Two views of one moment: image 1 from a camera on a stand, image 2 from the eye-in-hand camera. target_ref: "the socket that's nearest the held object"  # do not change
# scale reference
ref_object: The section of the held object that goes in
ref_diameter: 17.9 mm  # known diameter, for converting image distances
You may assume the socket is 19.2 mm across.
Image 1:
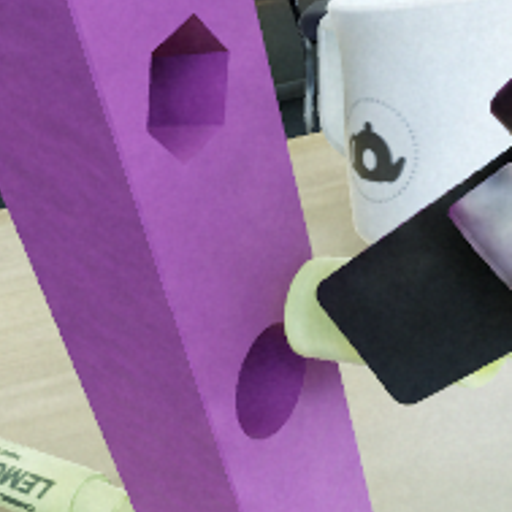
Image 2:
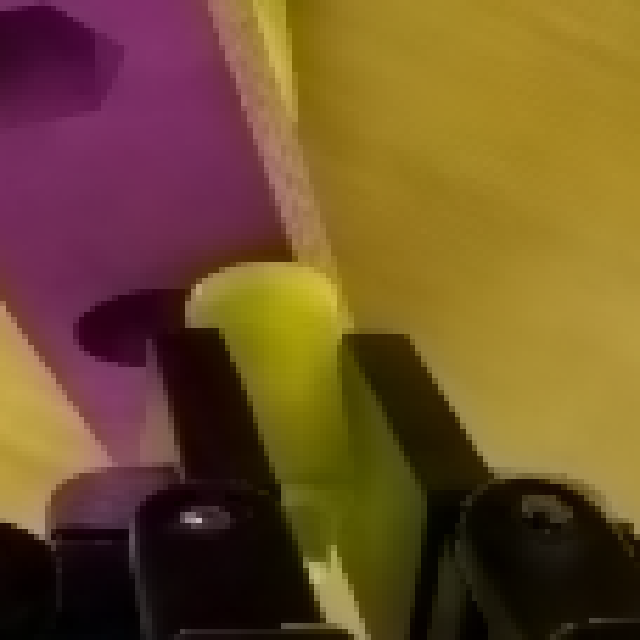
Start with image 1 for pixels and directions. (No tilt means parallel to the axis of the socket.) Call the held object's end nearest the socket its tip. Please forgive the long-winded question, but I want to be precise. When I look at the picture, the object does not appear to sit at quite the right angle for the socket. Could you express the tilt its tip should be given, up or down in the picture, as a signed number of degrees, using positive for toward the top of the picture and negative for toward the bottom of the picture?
+2.3°
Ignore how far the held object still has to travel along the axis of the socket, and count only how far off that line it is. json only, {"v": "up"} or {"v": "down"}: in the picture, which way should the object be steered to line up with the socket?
{"v": "down"}
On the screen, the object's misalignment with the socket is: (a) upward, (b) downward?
(a) upward
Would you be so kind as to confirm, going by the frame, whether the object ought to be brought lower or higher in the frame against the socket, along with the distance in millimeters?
Lower, 12.7 mm
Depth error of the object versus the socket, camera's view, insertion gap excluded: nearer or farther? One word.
farther
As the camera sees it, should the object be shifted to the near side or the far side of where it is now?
the near side
